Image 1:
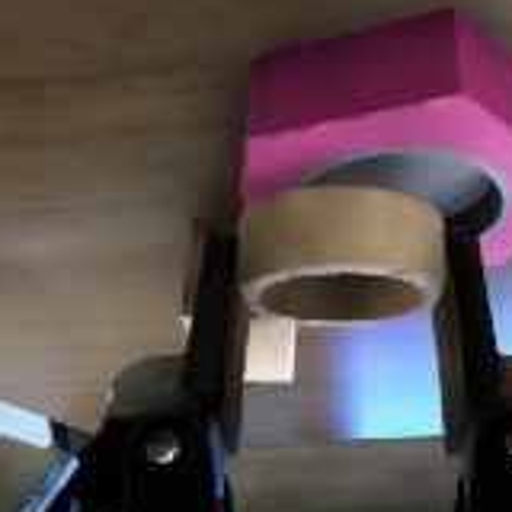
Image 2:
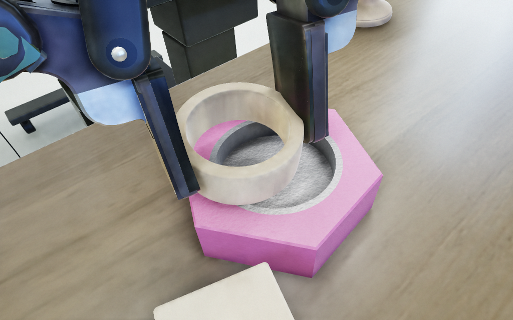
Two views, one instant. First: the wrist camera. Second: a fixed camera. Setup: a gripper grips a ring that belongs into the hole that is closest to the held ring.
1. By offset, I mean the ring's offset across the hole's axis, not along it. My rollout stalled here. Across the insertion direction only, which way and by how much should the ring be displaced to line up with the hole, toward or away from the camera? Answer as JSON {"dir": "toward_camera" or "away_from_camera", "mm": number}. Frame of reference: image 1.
{"dir": "away_from_camera", "mm": 4.1}
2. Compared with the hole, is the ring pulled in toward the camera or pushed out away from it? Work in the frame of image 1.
Pulled in
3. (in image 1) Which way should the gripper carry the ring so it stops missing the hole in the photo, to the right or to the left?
It should carry it to the right.
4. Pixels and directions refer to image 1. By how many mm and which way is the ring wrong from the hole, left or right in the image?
11.8 mm left
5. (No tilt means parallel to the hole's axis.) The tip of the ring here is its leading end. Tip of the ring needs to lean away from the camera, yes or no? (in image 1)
Yes
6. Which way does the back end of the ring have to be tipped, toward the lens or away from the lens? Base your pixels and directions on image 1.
Toward the lens
